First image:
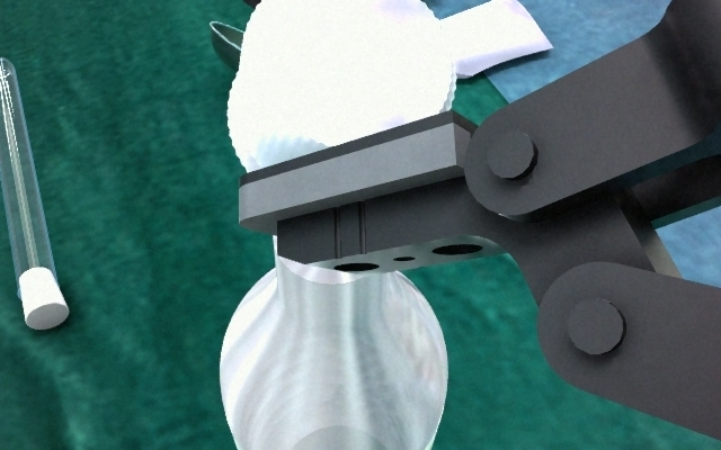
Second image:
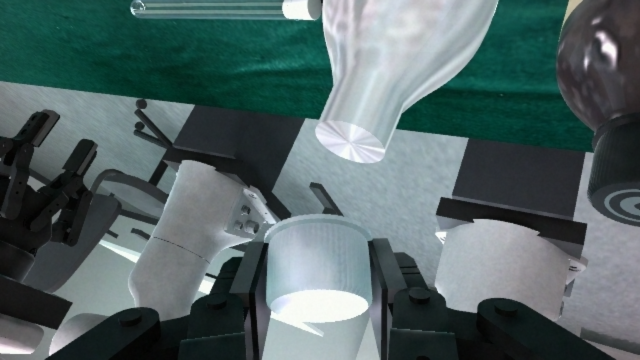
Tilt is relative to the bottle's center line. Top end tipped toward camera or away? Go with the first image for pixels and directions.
toward

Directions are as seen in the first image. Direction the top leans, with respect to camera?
Toward the camera.

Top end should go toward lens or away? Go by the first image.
away

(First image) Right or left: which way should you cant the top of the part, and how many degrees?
Left, 10.3 degrees

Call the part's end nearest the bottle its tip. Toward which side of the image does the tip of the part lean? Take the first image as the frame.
Left

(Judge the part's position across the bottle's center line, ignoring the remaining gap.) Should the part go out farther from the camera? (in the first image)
Yes
